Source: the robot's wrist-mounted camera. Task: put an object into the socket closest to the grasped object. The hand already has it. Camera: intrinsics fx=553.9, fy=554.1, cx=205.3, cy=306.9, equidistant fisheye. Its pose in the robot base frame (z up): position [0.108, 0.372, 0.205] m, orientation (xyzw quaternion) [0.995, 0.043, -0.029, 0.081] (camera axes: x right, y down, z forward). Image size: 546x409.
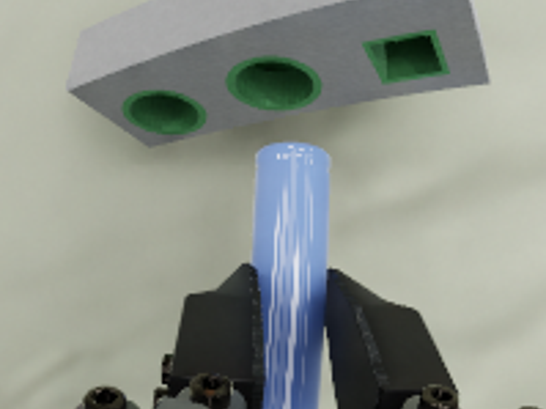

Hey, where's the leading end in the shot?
(293, 153)
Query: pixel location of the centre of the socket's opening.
(274, 85)
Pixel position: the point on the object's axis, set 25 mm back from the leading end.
(289, 255)
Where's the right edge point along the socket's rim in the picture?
(313, 87)
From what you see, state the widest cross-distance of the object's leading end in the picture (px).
74
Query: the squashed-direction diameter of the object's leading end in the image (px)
24
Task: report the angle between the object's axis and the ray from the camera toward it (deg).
71
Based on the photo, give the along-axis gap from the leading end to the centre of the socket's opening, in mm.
19.8
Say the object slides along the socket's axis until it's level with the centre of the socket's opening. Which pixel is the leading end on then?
(295, 86)
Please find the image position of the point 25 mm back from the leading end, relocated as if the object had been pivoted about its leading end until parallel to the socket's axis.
(288, 251)
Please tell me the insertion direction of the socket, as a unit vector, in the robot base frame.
[0.00, 0.93, -0.36]
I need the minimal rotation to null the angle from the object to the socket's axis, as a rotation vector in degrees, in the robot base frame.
[-10, -1, -2]
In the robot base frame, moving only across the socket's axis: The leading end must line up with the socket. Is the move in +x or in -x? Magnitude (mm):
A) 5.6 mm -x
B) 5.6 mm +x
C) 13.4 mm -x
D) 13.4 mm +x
A
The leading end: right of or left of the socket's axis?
right
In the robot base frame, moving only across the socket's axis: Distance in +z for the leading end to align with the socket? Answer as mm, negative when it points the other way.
-0.3
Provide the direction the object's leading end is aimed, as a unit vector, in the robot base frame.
[-0.03, 0.98, -0.21]
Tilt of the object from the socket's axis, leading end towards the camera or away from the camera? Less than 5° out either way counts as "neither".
towards
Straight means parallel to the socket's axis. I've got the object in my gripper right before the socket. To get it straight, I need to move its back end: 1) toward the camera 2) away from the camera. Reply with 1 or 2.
1
